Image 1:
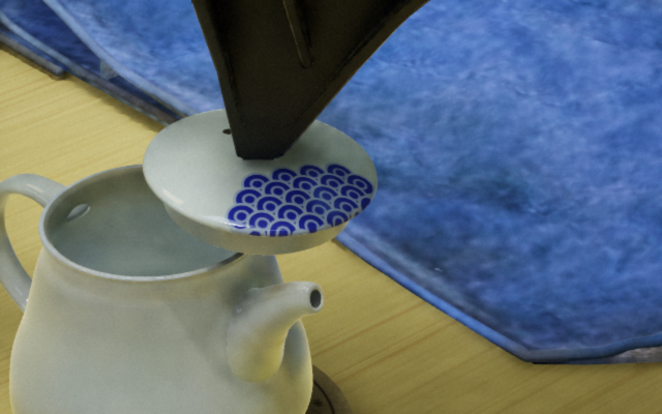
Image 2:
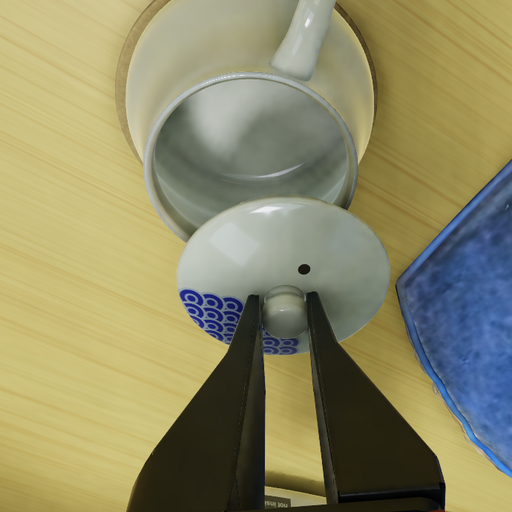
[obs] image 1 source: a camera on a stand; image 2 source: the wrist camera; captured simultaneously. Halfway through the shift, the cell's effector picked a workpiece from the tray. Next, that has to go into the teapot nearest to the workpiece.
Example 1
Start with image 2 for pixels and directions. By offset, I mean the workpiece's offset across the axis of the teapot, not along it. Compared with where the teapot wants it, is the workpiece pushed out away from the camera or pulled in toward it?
Pushed out

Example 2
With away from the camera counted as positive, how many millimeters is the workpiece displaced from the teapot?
27.2 mm

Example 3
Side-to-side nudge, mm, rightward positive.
-8.4 mm

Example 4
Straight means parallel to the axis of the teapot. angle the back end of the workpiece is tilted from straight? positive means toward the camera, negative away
-6°

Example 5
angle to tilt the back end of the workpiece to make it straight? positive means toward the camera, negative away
+6°
